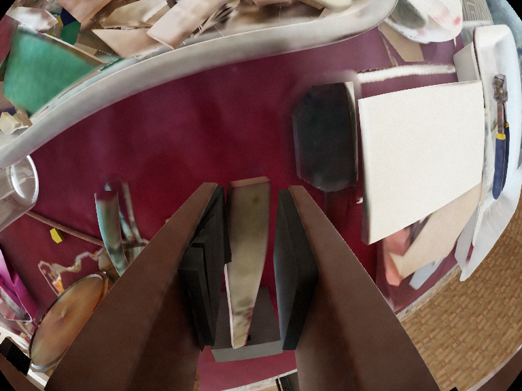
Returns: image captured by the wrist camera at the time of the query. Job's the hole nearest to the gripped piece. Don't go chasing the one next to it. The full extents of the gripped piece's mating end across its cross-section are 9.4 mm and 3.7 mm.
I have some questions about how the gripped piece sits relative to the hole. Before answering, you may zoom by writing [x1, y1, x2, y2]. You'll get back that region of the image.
[190, 291, 290, 391]
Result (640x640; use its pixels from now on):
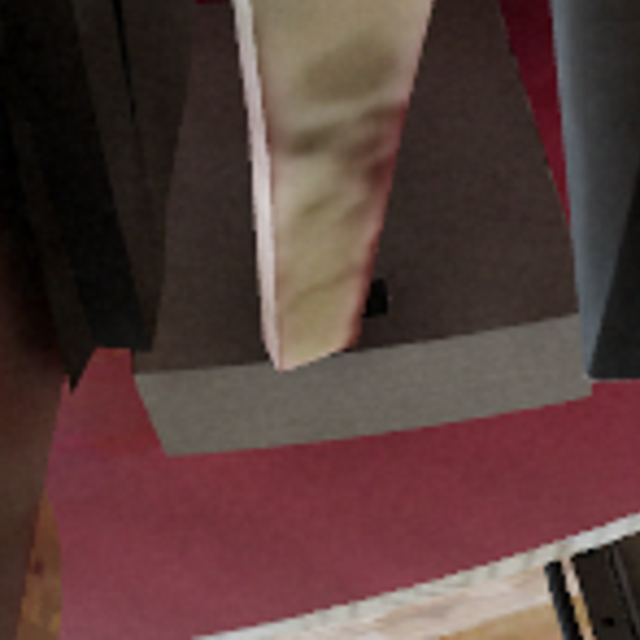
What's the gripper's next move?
Swing the gripped piece's rear end 6 degrees left and 9 degrees to the far side, pivoting on its leading end. Turn it 17 degrees clockwise, as seen from its rear end. Shift the gripped piece 4 mm right and 9 mm to the far side. Then slide it straight in.
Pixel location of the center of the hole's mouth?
(339, 302)
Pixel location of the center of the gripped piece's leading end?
(310, 344)
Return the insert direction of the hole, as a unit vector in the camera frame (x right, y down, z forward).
[0.03, 0.94, 0.35]
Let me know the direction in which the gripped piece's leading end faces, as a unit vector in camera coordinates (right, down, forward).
[-0.10, 0.88, 0.47]
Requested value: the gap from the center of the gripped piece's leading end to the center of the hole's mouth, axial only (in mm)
7 mm
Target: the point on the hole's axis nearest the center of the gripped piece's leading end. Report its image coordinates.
(334, 271)
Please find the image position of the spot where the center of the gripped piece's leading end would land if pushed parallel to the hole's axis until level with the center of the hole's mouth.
(317, 373)
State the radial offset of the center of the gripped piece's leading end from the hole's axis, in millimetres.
10 mm
